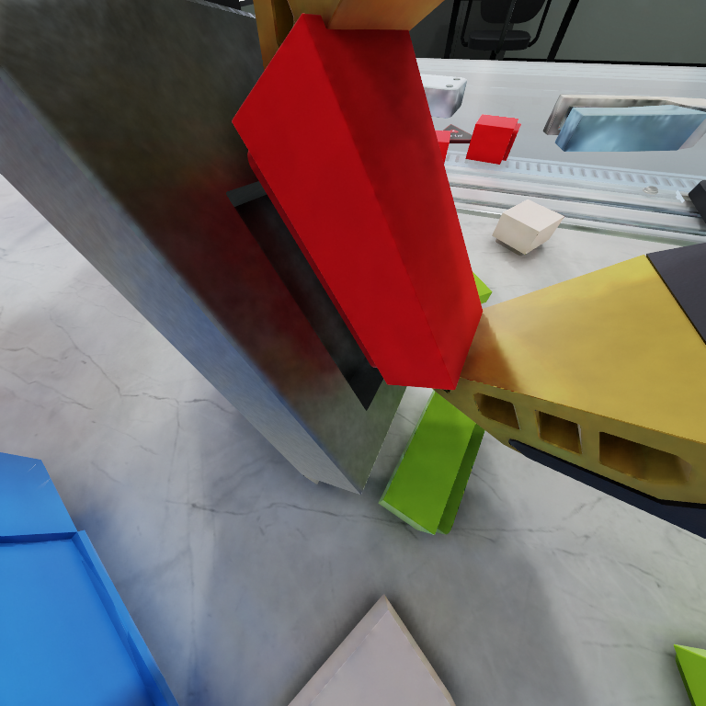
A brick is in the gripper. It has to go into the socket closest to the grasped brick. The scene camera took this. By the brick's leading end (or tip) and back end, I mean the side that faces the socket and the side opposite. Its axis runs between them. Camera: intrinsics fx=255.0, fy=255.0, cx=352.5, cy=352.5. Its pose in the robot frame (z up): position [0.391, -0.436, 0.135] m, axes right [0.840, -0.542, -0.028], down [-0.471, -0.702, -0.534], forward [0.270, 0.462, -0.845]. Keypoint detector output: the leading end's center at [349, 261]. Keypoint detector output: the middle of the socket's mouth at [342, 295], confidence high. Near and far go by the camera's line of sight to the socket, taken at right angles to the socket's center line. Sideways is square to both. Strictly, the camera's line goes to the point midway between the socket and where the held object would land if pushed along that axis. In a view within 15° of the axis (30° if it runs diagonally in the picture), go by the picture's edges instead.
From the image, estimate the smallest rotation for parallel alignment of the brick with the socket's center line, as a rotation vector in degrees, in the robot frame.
[-1, 3, 4]
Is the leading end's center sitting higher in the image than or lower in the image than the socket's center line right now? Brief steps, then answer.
Leading end at [349, 261], socket at [342, 295]
Gap along the axis ≈ 5.6 mm
Pushed straight in, it lands at [334, 267]
Its miss has a component of 29.4 px up in the image
Scale that way ≈ 3.62 px/mm
Offset = 29.4 / 3.62 = 8.1 mm
So: Higher
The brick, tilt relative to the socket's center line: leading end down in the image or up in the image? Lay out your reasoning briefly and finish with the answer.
Leading end at [349, 261]
20 mm back along its center line: [416, 237]
If it were straight, that would be at [419, 233]
The difference has a component of 2.7 px down in the image
At about 4.85 px/mm, that's 2.7 / 4.85 = 0.6 mm
Its back end leans asin(0.6 / 20) = 2° that way, so its leading end points up in the image
So: Up
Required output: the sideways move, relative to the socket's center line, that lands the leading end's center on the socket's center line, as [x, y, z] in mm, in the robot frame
[-1.4, -5.8, -5.6]
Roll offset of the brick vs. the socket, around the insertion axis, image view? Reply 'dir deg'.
ccw 2
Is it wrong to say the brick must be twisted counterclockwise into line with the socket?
Yes
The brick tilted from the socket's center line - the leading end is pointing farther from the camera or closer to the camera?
Farther
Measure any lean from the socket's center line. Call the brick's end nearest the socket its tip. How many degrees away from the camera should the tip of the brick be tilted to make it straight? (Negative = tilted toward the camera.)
-5°
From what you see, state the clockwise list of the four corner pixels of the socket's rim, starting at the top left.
[224, 192], [314, 162], [400, 346], [366, 411]
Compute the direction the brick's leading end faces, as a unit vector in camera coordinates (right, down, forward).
[-0.74, 0.02, 0.68]
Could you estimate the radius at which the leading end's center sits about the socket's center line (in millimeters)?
8.2 mm
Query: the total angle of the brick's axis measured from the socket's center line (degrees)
5 degrees
